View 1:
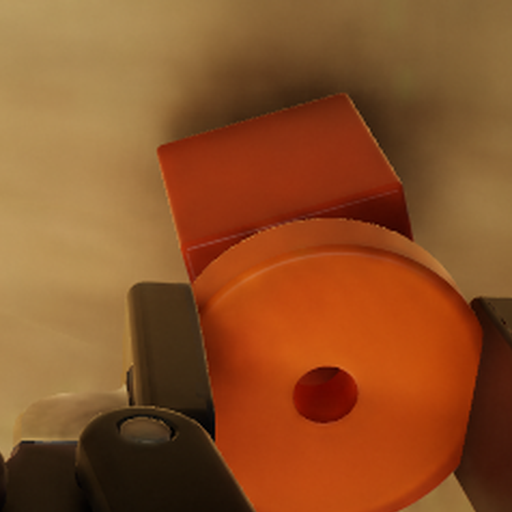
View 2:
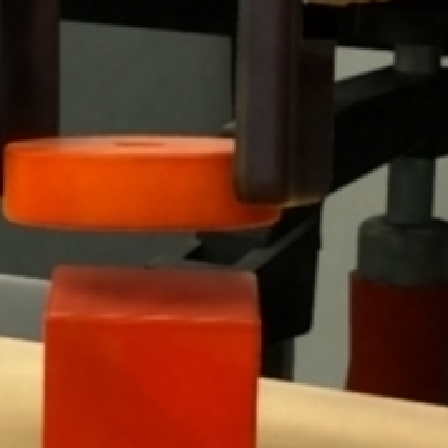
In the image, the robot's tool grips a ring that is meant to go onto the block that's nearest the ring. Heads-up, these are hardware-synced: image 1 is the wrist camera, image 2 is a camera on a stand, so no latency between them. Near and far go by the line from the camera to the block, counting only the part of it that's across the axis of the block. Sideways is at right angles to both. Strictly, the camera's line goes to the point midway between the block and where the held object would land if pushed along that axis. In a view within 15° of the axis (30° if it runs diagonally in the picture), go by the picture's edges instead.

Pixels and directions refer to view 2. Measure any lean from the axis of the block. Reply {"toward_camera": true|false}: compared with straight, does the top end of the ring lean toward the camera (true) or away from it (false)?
{"toward_camera": false}
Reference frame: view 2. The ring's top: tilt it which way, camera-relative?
Toward the camera.
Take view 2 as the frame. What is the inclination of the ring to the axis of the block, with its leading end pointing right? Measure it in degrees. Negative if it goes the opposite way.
+1
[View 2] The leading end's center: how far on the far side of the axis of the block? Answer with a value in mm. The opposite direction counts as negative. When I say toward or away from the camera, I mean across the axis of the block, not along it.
+2
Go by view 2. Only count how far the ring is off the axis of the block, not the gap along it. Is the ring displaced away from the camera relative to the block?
Yes
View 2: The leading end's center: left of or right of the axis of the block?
left
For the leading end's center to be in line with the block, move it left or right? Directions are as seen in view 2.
right
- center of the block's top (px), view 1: [317, 326]
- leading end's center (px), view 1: [315, 358]
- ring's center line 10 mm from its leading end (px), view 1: [329, 396]
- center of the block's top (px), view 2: [153, 290]
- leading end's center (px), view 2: [142, 219]
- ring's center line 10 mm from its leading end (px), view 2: [142, 144]
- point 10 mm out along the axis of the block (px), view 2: [156, 217]
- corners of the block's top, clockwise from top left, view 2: [52, 261], [257, 268], [262, 321], [43, 313]
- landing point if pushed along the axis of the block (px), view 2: [139, 287]
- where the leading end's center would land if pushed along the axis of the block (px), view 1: [300, 320]
